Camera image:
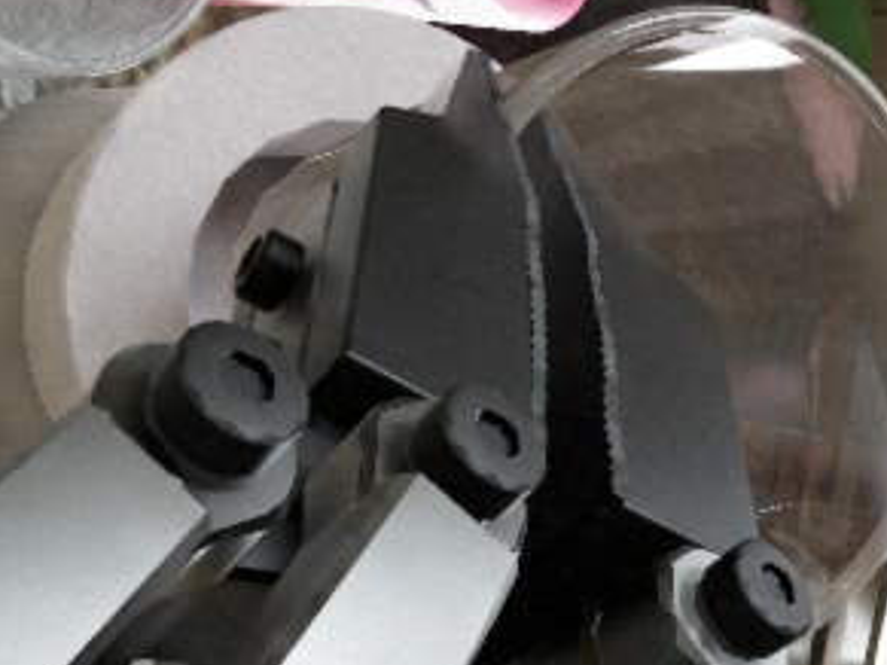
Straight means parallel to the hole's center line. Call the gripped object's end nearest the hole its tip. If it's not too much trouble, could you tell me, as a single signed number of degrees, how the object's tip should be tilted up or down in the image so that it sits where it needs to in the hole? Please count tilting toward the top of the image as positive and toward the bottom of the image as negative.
-6°
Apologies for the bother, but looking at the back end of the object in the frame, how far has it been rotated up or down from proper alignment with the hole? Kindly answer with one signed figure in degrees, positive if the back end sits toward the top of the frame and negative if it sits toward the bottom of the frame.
-6°
